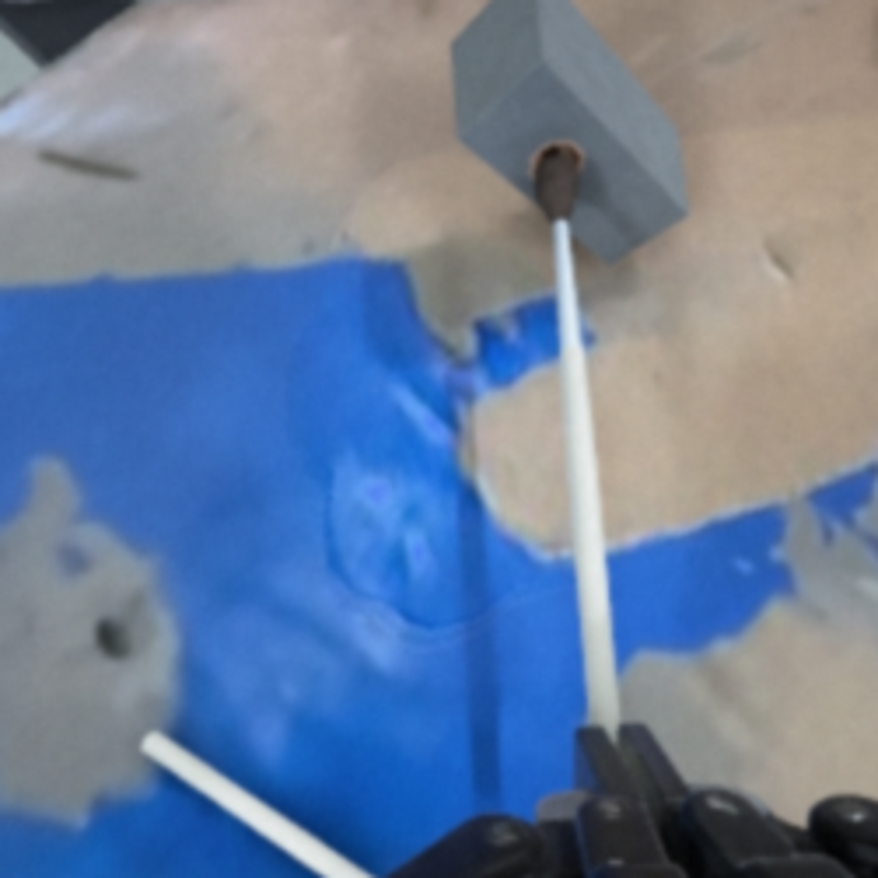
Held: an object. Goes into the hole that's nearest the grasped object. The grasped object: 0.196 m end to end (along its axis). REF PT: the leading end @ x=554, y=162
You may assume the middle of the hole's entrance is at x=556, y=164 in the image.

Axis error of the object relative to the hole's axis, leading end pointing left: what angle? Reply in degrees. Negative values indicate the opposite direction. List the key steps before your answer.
Leading end at x=554, y=162
50 mm back along its center line: x=569, y=324
If it were straight, that would be at x=570, y=324
The difference has a component of 1.1 px left
At about 3.97 px/mm, that's 1.1 / 3.97 = 0.3 mm
Its back end leans asin(0.3 / 50) = 0° that way
So: 0

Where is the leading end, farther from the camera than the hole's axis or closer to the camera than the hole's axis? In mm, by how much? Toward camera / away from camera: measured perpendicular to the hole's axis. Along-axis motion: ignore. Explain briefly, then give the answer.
Leading end at x=554, y=162, hole at x=556, y=164
Gap along the axis ≈ 2.5 mm
Pushed straight in, it lands at x=553, y=154
Its miss has a component of 10.8 px closer to the camera
Scale that way ≈ 3.03 px/mm
Offset = 10.8 / 3.03 = 3.6 mm
So: 3.6 mm closer

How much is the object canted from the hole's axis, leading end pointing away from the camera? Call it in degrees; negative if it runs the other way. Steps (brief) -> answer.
Leading end at x=554, y=162
50 mm back along its center line: x=569, y=324
If it were straight, that would be at x=570, y=324
The difference has a component of 0.2 px farther from the camera
At about 2.4 px/mm, that's 0.2 / 2.4 = 0.1 mm
Its back end leans asin(0.1 / 50) = 0° that way
So: 0

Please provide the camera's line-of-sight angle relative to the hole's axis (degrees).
45

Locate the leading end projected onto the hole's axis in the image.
x=557, y=172
